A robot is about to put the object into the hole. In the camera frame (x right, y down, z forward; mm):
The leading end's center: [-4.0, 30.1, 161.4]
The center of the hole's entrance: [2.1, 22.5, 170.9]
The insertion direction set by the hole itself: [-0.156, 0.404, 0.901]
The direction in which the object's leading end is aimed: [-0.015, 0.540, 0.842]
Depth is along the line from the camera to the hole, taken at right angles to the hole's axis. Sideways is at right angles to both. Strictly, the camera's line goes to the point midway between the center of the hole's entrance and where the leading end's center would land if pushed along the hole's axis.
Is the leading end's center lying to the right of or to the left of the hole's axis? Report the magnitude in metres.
0.0008 m left
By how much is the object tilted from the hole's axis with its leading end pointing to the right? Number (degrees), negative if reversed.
11
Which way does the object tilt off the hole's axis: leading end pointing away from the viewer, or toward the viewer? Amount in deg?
4° toward
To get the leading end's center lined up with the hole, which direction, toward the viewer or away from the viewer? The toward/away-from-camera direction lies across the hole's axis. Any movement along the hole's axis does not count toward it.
away
